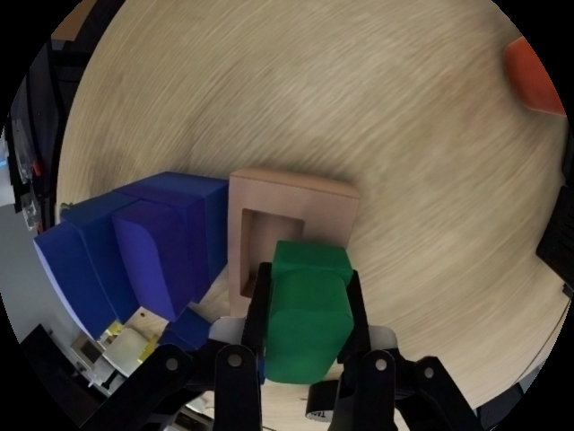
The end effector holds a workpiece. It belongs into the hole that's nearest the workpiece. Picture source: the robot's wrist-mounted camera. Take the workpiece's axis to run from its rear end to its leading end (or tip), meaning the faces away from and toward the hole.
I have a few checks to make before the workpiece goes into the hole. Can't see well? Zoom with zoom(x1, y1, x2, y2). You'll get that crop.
zoom(210, 160, 430, 380)
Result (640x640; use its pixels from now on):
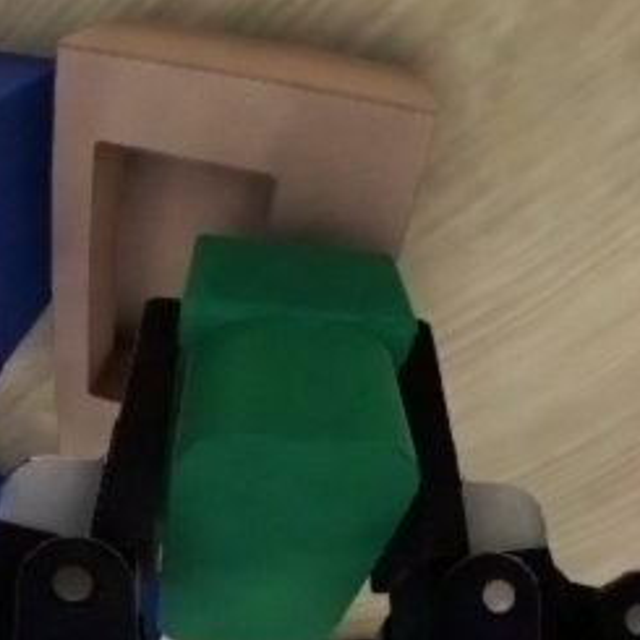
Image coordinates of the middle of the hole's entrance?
(166, 304)
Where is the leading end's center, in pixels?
(267, 391)
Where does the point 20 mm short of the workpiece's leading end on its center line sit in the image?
(268, 476)
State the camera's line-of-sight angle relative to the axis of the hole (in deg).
39
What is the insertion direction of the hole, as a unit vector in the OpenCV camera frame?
[0.18, -0.36, 0.91]
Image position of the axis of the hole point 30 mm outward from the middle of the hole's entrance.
(118, 409)
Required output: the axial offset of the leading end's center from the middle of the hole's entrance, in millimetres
14
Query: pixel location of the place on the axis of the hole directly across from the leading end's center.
(146, 347)
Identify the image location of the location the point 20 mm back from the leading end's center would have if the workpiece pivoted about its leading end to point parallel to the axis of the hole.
(251, 475)
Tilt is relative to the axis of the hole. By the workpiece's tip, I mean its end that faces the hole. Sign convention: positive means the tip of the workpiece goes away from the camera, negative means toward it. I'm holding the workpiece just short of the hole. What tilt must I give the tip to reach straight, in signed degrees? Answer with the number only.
-2
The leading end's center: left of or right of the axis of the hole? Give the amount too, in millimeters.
23 mm right
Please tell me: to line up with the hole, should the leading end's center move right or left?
Left
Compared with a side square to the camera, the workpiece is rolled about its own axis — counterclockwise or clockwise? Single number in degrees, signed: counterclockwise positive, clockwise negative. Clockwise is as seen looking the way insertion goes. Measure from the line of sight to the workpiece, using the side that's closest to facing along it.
-9
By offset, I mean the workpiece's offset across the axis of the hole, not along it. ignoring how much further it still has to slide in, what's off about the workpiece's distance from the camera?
it's too far
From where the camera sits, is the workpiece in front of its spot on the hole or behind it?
behind
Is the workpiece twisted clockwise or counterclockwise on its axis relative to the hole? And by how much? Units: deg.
2° counterclockwise
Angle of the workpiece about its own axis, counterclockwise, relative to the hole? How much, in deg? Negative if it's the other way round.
2
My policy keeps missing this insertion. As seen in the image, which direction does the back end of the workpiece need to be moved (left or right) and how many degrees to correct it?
Left, 7 degrees
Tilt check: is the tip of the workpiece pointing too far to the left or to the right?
left
